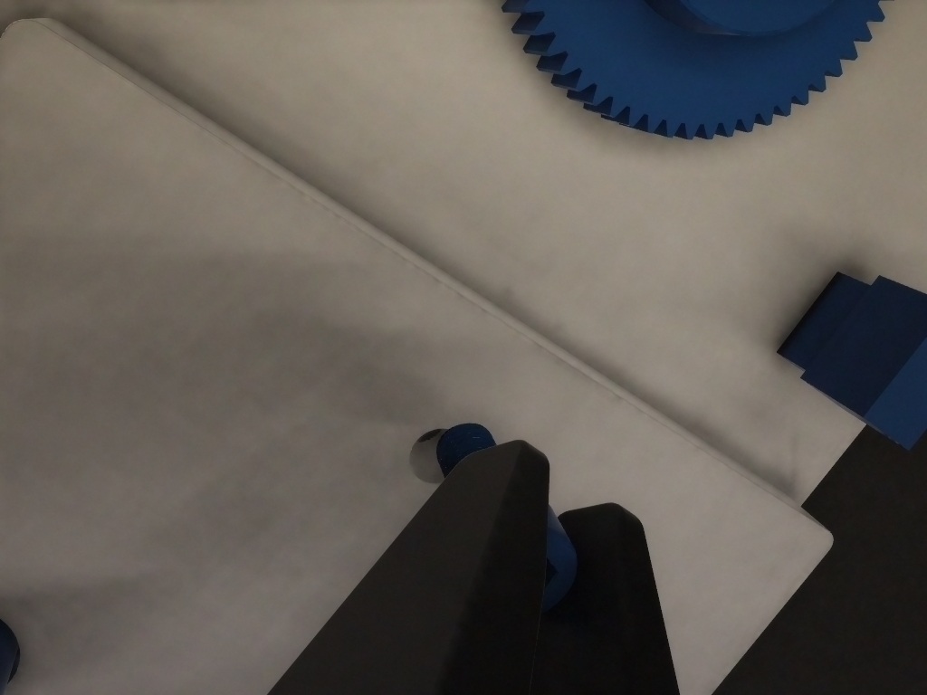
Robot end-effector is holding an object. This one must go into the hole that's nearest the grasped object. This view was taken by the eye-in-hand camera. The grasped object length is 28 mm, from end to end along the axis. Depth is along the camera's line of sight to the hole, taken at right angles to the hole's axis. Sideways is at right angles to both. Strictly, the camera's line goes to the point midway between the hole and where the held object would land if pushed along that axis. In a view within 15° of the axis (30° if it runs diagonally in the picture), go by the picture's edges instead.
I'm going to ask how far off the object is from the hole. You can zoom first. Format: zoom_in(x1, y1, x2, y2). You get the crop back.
zoom_in(310, 340, 550, 580)
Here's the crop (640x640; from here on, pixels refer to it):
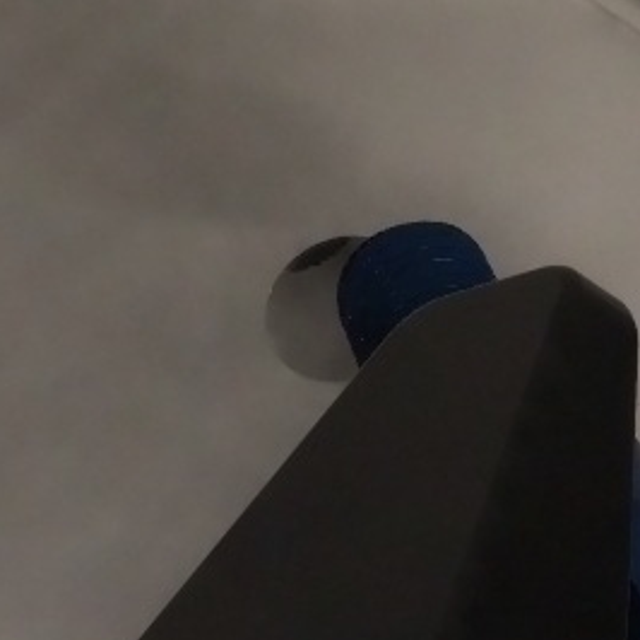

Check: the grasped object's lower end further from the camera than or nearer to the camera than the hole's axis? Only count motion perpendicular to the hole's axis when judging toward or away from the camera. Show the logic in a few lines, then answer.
Leading end at [411, 283], hole at [345, 310]
Gap along the axis ≈ 9.1 mm
Pushed straight in, it lands at [367, 209]
Its miss has a component of 77.7 px nearer to the camera
Scale that way ≈ 15.71 px/mm
Offset = 77.7 / 15.71 = 4.9 mm
So: Nearer

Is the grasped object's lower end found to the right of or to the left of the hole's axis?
Right

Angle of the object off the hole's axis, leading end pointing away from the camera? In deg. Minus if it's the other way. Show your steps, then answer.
Leading end at [411, 283]
10 mm back along its center line: [459, 390]
If it were straight, that would be at [465, 377]
The difference has a component of 8.0 px further from the camera
At about 17.63 px/mm, that's 8.0 / 17.63 = 0.5 mm
Its back end leans asin(0.5 / 10) = 3° that way, so its leading end points nearer to the camera
So: -3

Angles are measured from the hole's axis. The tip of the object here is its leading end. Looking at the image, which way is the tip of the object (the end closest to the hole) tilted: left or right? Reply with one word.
right

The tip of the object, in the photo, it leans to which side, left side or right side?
right

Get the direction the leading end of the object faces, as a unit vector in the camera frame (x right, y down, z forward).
[-0.23, -0.41, 0.88]
